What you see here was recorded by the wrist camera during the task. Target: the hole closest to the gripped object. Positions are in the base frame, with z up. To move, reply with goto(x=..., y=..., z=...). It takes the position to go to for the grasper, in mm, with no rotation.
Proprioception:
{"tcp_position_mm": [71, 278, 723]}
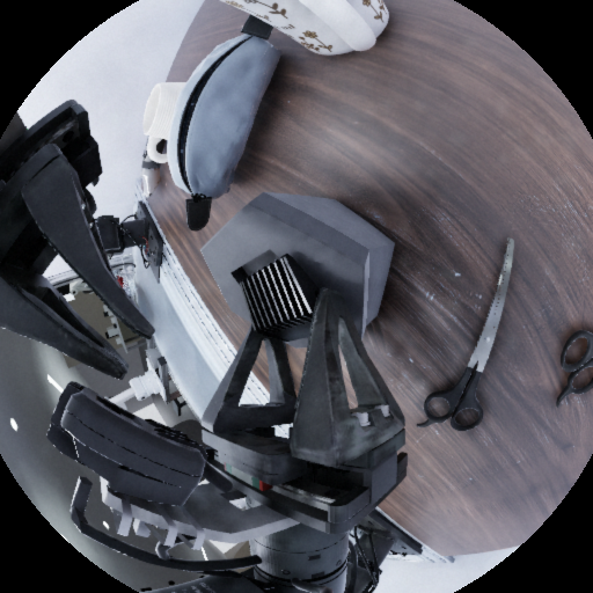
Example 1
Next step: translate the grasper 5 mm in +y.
goto(x=71, y=283, z=723)
